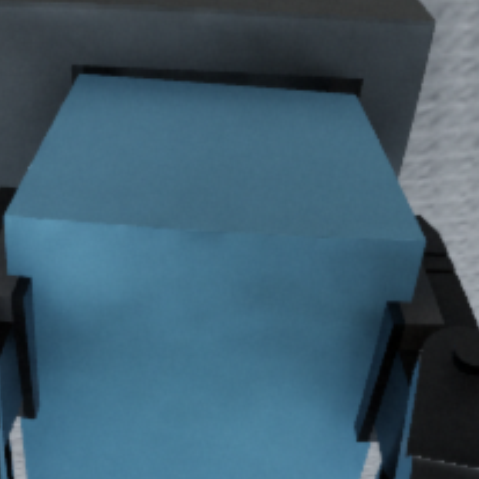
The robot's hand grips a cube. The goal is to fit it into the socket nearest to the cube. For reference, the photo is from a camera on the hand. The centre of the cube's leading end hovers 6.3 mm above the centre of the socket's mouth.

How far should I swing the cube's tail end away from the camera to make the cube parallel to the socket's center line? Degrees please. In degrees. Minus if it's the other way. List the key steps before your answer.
Leading end at [208, 208]
50 mm back along its center line: [200, 387]
If it were straight, that would be at [226, 426]
The difference has a component of 35.9 px toward the camera
At about 4.2 px/mm, that's 35.9 / 4.2 = 8.5 mm
Its tail end leans asin(8.5 / 50) = 10° that way, so its leading end points away from the camera
Final answer: 10
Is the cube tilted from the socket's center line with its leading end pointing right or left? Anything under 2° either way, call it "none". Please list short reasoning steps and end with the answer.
Leading end at [208, 208]
50 mm back along its center line: [200, 387]
If it were straight, that would be at [226, 426]
The difference has a component of 21.8 px left
At about 7.37 px/mm, that's 21.8 / 7.37 = 3.0 mm
Its tail end leans asin(3.0 / 50) = 3° that way, so its leading end points right
Final answer: Right
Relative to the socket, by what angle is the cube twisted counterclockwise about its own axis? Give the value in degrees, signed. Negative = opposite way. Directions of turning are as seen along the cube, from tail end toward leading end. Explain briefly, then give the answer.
Across its leading end, its midline runs from [78, 198] to [337, 216]
Matched to the socket, that would run from [78, 197] to [337, 216]
So it's rolled about 0°
Final answer: 0
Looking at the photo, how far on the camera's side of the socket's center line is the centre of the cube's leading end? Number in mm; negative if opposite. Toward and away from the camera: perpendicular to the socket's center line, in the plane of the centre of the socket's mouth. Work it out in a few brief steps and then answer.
Leading end at [208, 208], socket at [208, 191]
Gap along the axis ≈ 6.3 mm
Pushed straight in, it lands at [206, 188]
Its miss has a component of 3.3 px toward the camera
Scale that way ≈ 4.03 px/mm
Offset = 3.3 / 4.03 = 0.8 mm
Final answer: 0.8
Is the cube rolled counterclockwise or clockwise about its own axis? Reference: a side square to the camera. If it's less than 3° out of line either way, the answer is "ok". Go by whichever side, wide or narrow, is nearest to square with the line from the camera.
ok
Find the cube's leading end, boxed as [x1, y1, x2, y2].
[78, 73, 356, 319]
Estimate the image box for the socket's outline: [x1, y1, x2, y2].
[71, 64, 364, 289]
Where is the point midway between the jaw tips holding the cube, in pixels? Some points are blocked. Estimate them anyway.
[208, 237]
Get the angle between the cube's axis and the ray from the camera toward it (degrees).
29
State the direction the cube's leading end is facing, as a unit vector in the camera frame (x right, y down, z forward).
[0.07, -0.34, 0.94]
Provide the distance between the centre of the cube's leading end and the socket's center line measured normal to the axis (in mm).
0.9
